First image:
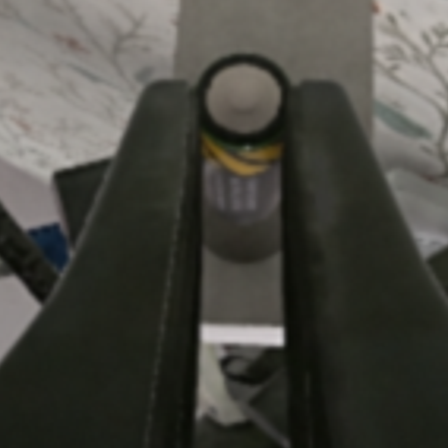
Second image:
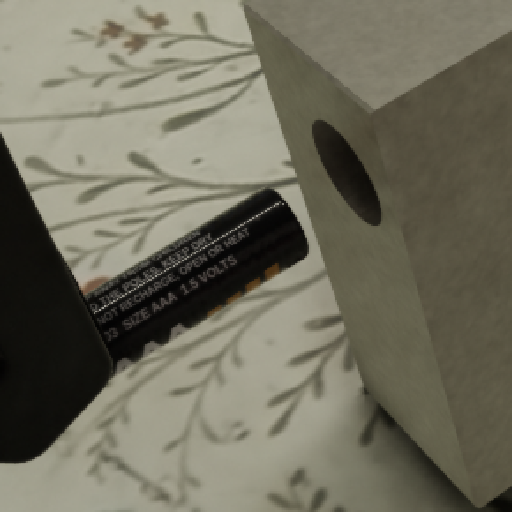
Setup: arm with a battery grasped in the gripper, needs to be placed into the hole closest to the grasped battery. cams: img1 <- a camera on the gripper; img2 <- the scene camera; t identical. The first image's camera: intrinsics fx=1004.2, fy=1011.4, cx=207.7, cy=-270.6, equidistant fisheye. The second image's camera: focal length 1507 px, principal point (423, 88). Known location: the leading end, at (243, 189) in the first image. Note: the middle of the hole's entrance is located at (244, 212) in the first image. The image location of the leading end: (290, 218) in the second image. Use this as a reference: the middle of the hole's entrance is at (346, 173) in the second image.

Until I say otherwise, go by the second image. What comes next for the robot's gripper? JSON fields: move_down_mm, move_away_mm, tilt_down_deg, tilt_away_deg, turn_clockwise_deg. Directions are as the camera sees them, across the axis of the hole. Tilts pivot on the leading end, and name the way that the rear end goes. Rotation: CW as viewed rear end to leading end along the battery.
{"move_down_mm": -1.3, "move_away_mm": -0.9, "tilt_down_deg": 0, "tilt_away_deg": 0, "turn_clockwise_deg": 0}

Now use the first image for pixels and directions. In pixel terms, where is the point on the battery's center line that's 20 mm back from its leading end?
(243, 155)

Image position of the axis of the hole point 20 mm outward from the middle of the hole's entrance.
(244, 184)

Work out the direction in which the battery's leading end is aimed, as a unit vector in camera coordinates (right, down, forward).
[0.03, 0.62, 0.78]

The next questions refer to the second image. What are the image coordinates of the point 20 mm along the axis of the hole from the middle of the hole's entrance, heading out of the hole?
(212, 253)

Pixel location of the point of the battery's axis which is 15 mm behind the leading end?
(187, 281)

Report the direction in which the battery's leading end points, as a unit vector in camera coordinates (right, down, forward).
[0.80, -0.48, 0.35]

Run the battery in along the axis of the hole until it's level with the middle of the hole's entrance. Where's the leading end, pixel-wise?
(350, 182)

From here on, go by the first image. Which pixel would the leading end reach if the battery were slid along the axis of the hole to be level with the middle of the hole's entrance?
(243, 202)

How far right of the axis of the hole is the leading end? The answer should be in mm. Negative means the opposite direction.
-0.1

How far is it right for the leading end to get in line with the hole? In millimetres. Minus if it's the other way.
0.1
